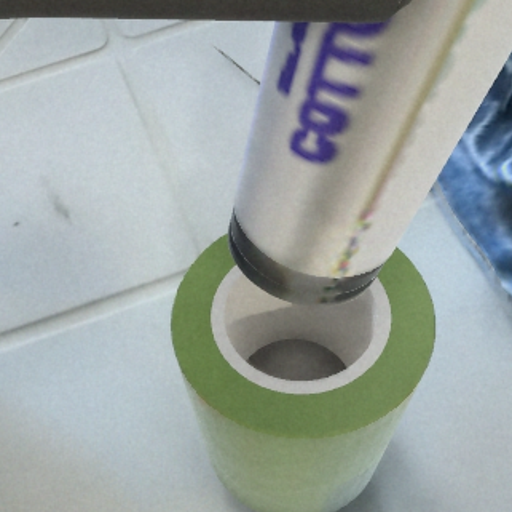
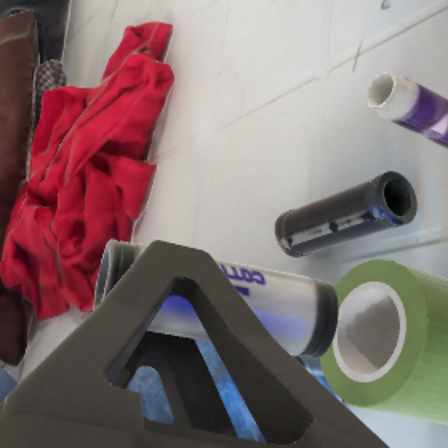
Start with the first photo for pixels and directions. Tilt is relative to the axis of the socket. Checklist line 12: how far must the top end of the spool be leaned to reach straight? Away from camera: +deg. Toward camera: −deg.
-7°

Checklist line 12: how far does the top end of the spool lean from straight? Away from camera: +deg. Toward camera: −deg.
7°

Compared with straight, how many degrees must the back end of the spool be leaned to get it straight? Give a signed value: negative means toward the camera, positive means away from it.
-7°

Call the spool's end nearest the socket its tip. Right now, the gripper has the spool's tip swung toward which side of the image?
Left
